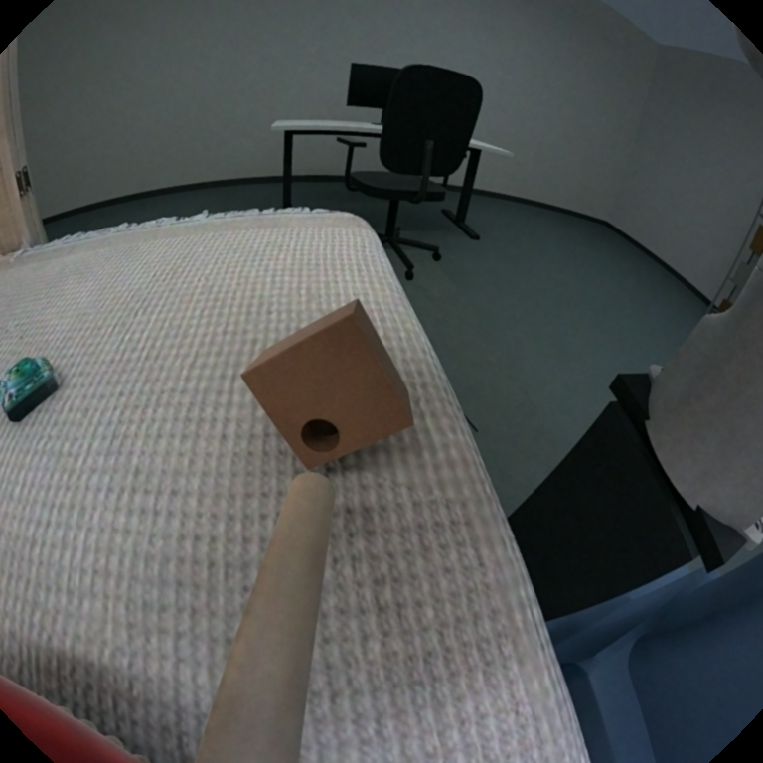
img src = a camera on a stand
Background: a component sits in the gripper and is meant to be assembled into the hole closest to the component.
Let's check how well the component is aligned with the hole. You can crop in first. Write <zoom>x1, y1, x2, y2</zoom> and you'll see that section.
<zoom>190, 330, 460, 600</zoom>
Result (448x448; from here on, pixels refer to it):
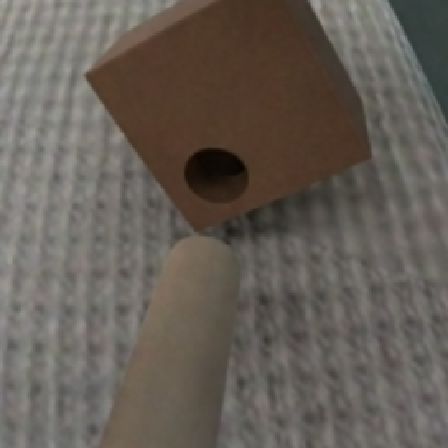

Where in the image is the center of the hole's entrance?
(216, 176)

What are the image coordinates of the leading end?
(205, 263)

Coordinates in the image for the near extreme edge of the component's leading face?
(213, 233)

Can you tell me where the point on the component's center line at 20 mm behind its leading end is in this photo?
(189, 322)

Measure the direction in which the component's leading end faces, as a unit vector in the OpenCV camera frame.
[-0.03, -0.25, 0.97]

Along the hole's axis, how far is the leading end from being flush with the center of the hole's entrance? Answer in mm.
34.6 mm

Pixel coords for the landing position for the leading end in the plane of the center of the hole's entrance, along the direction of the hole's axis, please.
(227, 174)

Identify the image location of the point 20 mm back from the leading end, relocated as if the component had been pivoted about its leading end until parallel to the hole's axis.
(188, 335)

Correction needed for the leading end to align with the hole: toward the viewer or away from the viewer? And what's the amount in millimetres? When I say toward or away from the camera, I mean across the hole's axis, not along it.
1.3 mm away

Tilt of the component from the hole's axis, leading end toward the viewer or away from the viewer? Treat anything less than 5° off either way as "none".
Away

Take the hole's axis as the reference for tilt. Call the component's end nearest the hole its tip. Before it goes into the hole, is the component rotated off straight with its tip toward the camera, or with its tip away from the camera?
It's rotated with its tip away from the camera.
